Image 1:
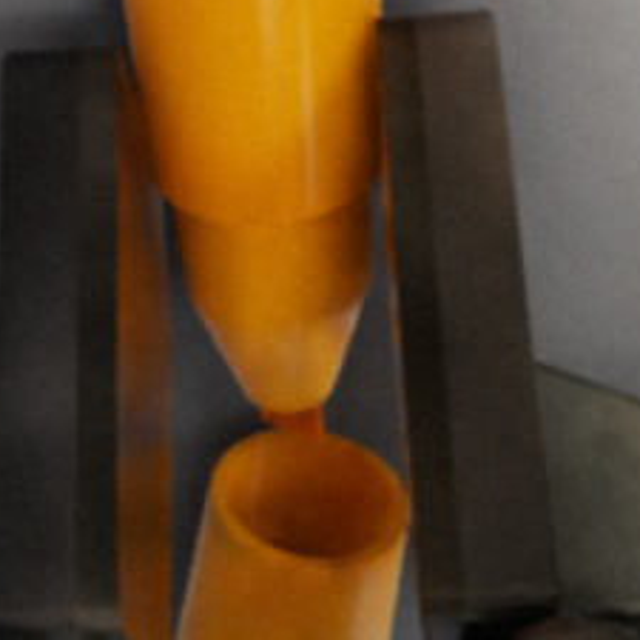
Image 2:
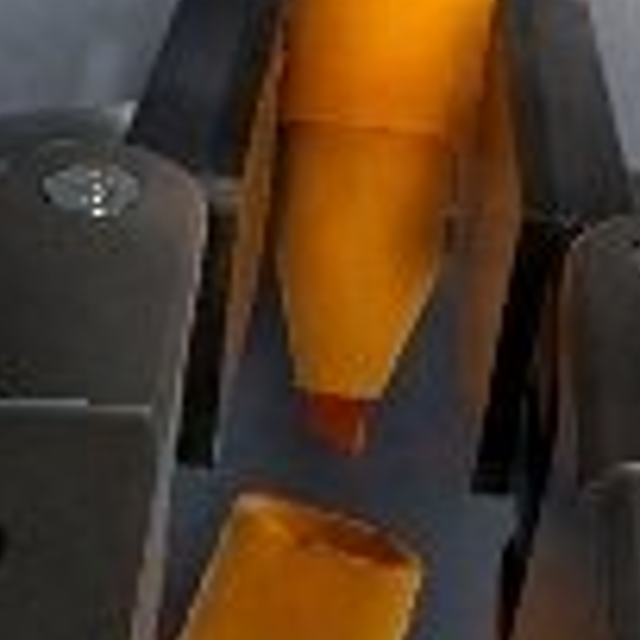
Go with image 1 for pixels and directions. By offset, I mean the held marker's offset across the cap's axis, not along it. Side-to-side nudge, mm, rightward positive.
1.6 mm

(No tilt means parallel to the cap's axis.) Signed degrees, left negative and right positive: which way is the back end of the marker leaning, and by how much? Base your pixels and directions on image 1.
-11.4°

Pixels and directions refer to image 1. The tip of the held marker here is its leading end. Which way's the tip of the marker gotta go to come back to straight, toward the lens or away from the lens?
Toward
